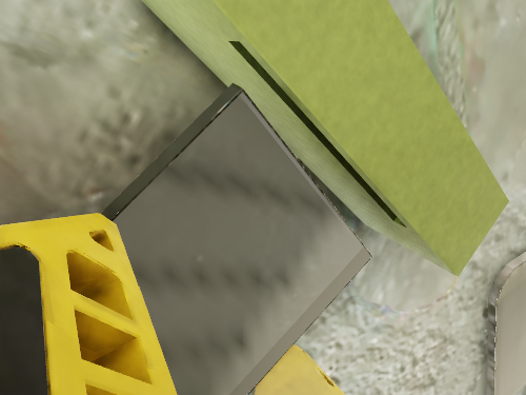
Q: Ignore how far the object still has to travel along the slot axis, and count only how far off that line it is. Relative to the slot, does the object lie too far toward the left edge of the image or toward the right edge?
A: It lies too far toward the right edge.

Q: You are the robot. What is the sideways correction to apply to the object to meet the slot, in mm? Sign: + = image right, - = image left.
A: -2.8 mm

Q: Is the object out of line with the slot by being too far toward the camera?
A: No

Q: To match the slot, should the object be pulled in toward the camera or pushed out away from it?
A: Pulled in

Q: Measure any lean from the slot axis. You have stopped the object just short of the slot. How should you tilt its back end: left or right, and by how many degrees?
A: Right, 6°

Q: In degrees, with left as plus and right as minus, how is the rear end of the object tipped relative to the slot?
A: +6°
